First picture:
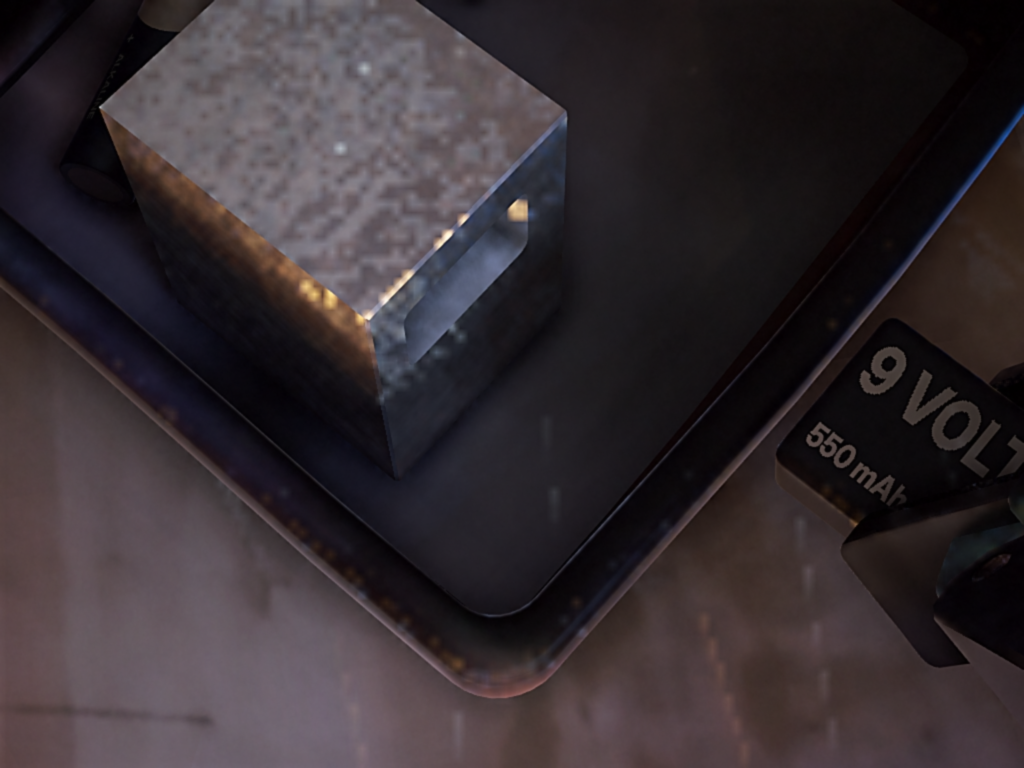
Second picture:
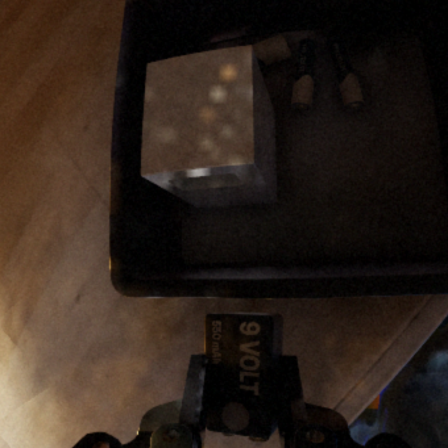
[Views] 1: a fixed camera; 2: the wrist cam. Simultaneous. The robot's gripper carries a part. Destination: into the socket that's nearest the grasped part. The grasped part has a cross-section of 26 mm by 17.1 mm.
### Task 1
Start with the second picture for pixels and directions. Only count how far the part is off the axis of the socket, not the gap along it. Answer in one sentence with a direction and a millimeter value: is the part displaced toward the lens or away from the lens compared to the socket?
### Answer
It is displaced 11.2 mm toward the lens.
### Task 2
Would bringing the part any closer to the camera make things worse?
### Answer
Yes
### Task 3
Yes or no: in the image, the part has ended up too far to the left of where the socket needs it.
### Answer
No
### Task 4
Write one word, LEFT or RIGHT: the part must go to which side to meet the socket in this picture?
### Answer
LEFT
